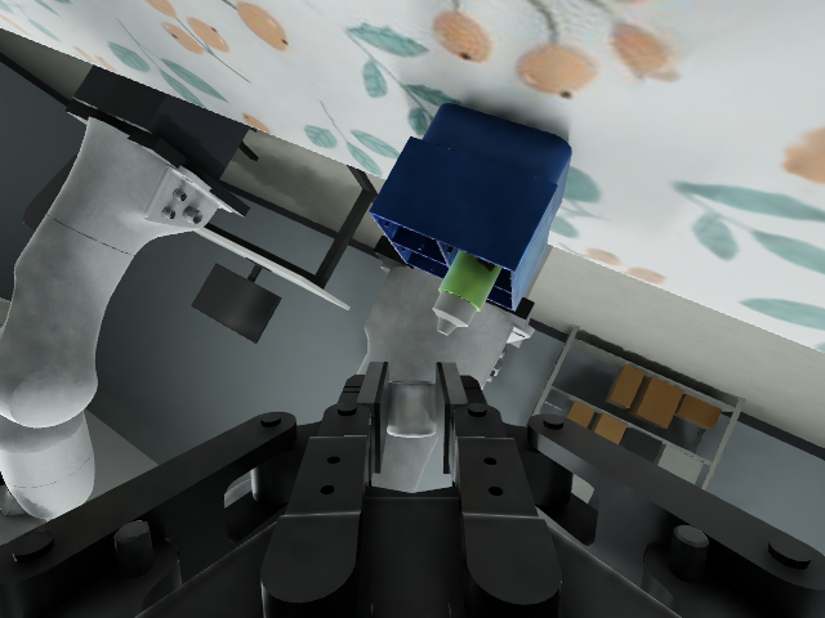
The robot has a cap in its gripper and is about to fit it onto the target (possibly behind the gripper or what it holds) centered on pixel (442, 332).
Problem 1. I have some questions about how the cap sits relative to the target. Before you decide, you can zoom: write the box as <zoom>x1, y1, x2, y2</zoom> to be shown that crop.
<zoom>320, 310, 490, 480</zoom>
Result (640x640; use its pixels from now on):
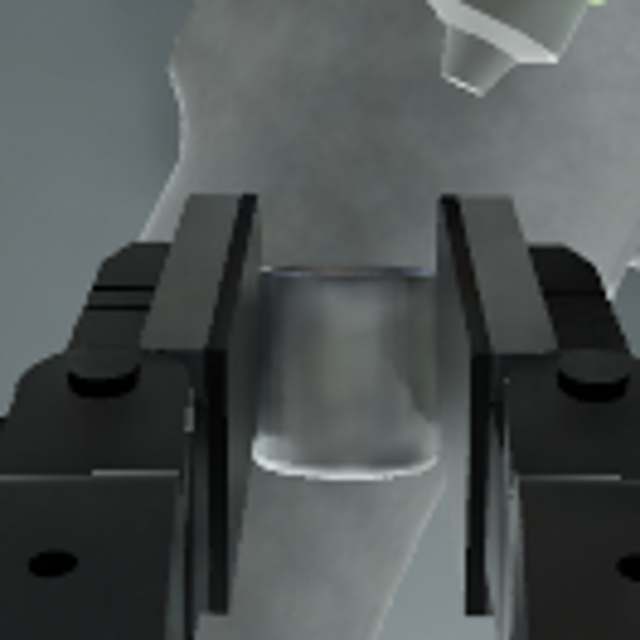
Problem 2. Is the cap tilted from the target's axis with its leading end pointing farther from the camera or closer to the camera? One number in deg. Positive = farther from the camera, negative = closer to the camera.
-1.1
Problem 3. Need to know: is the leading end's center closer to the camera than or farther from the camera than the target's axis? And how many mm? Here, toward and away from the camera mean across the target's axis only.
Hard to tell from this view: probably between 14 mm closer and 10 mm farther. A closer look or another angle would help.
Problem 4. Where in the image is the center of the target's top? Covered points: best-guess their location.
[461, 84]
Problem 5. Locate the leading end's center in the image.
[347, 269]
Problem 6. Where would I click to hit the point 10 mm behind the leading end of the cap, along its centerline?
[346, 374]
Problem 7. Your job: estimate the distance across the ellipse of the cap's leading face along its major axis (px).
183
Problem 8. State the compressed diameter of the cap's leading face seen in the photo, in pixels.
11
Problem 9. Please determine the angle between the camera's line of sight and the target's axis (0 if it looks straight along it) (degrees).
85.2
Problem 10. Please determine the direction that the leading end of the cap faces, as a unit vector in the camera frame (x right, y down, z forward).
[0.01, -0.99, 0.11]
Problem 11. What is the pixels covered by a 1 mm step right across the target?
10.0
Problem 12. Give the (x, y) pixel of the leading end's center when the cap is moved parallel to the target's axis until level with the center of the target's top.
[447, 74]
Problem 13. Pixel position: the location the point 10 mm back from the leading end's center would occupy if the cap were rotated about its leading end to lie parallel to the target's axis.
[299, 362]
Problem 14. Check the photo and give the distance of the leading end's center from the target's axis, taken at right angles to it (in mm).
3
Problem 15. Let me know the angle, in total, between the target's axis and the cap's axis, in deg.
26.8
